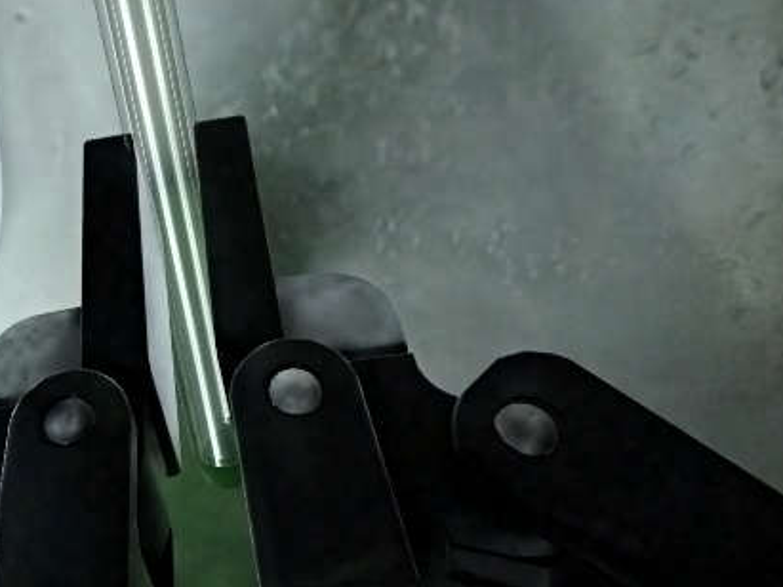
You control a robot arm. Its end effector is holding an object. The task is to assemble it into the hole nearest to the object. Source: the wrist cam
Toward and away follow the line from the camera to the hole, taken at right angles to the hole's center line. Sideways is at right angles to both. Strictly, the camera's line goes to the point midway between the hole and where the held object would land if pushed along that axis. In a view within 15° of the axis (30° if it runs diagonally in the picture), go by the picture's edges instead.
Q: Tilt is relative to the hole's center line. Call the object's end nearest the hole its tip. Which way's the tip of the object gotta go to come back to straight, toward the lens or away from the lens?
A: Away
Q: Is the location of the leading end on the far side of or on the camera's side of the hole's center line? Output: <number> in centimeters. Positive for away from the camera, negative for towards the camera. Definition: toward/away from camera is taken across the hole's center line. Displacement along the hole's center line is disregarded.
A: 0.06
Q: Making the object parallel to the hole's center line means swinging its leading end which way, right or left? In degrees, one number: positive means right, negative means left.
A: 17
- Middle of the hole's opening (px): (233,455)
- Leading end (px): (223,442)
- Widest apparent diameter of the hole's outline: 71 px
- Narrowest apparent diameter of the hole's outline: 58 px
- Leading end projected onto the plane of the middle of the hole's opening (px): (230,453)
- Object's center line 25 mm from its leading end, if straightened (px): (152,334)
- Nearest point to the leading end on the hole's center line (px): (225,444)
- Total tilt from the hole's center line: 17°
